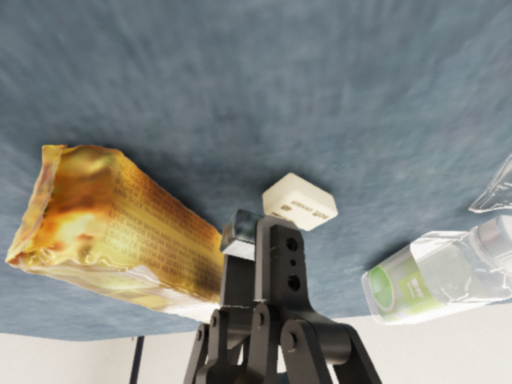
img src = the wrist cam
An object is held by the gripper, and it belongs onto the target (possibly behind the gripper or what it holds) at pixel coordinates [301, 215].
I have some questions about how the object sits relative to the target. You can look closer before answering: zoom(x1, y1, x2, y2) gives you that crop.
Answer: zoom(100, 84, 400, 384)
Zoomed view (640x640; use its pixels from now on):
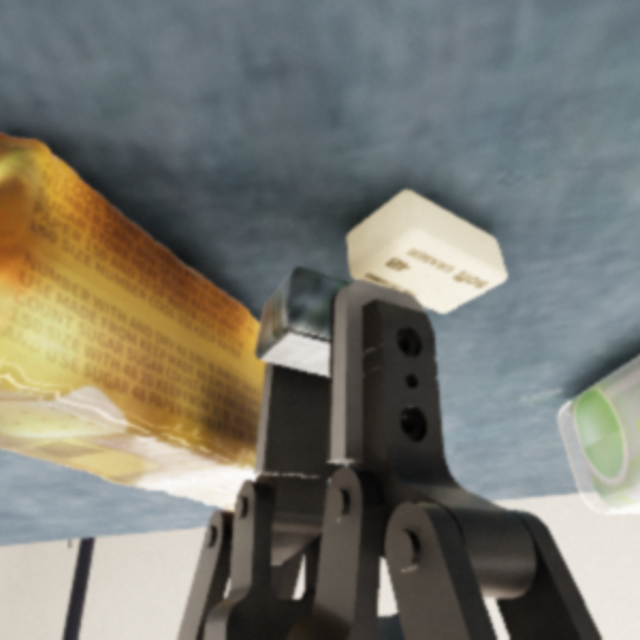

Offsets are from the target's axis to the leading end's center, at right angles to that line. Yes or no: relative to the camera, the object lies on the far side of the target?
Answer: No

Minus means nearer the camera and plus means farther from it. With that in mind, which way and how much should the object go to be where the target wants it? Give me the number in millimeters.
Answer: +8.1 mm

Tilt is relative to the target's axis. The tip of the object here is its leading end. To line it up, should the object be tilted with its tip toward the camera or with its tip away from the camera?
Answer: Tilt it 3° with its tip away from the camera.

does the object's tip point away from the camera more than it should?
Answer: no

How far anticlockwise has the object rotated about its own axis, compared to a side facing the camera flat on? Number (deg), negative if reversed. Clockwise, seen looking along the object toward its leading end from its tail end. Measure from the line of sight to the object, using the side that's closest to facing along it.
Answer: -22

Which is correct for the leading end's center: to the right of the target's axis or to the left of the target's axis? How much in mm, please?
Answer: left, 24.7 mm

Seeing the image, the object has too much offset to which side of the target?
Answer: The left

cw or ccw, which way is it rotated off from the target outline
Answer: ccw

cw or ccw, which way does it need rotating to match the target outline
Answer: cw

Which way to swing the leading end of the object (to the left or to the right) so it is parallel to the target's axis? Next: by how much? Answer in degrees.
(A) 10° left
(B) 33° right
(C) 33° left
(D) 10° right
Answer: A

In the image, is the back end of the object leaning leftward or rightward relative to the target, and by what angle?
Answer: Leftward, 10°
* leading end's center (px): (341, 301)
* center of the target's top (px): (430, 279)
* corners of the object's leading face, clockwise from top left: (296, 261), (427, 301), (377, 334), (263, 302)
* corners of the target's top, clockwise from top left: (347, 278), (414, 232), (510, 280), (443, 316)
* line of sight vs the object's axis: 65°
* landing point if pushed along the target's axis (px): (340, 275)
